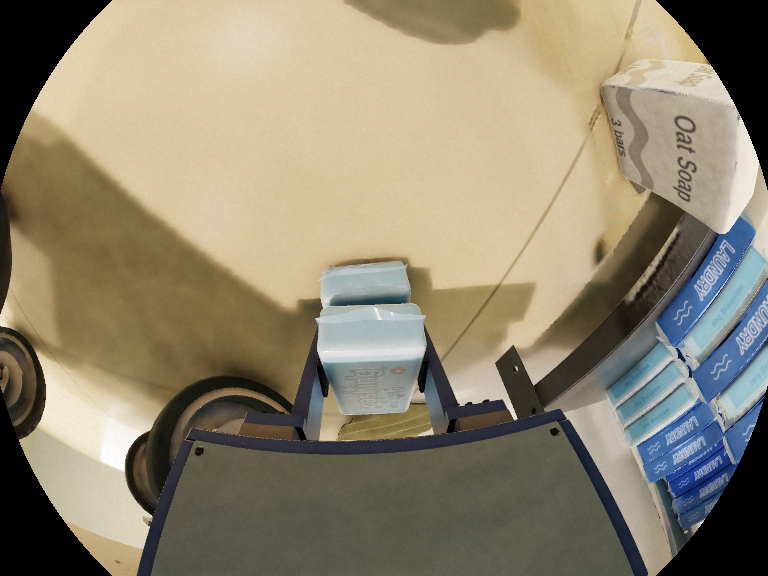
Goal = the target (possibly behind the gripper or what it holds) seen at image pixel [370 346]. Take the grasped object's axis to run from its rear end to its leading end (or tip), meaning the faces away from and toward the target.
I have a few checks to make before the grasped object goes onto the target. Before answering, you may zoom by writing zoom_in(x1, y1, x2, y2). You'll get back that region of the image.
zoom_in(270, 250, 440, 420)
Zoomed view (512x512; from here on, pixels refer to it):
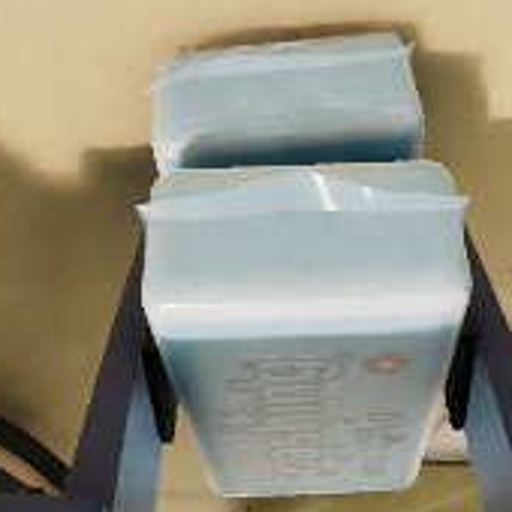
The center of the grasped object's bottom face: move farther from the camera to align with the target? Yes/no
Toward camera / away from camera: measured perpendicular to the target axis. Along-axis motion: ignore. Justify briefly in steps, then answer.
Leading end at (305, 303), target at (303, 289)
Gap along the axis ≈ 5.8 mm
Pushed straight on, it lands at (302, 281)
Its miss has a component of 8.2 px closer to the camera
Scale that way ≈ 2.66 px/mm
Offset = 8.2 / 2.66 = 3.1 mm
=> yes
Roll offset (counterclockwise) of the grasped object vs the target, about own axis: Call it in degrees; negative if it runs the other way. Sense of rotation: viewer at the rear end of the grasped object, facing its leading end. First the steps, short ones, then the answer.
Across its leading end, its midline runs from (192, 306) to (418, 297)
Matched to the target, that would run from (192, 308) to (419, 295)
So it's rolled about 2° clockwise
=> -2
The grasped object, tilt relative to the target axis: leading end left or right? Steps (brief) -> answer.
Leading end at (305, 303)
20 mm back along its center line: (309, 388)
If it were straight, that would be at (316, 384)
The difference has a component of 7.2 px left
At about 5.02 px/mm, that's 7.2 / 5.02 = 1.4 mm
Its rear end leans asin(1.4 / 20) = 4° that way, so its leading end points right
=> right
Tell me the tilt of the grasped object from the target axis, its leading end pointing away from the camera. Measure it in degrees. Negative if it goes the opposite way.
-4
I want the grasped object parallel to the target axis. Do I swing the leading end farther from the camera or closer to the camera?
farther
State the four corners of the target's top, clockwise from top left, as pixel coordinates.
(156, 150), (421, 122), (403, 378), (224, 400)
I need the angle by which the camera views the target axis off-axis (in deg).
54
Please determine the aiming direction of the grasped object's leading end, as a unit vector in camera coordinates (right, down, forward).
[-0.07, -0.72, 0.69]
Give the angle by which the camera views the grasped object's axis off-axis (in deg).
59
